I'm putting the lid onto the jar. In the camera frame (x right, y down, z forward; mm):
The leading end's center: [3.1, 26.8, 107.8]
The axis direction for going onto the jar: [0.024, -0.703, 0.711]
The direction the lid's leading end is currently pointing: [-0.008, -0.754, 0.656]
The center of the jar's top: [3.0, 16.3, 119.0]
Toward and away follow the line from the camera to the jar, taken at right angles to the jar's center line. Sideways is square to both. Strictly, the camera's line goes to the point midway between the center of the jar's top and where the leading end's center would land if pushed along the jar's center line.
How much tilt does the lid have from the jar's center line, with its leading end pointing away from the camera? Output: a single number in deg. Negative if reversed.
-4
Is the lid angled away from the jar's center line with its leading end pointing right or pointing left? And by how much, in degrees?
2 deg left
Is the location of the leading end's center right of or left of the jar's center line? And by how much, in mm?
0.5 mm right
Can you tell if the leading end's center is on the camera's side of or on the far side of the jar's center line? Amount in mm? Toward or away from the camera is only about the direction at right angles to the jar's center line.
0.4 mm to the camera's side
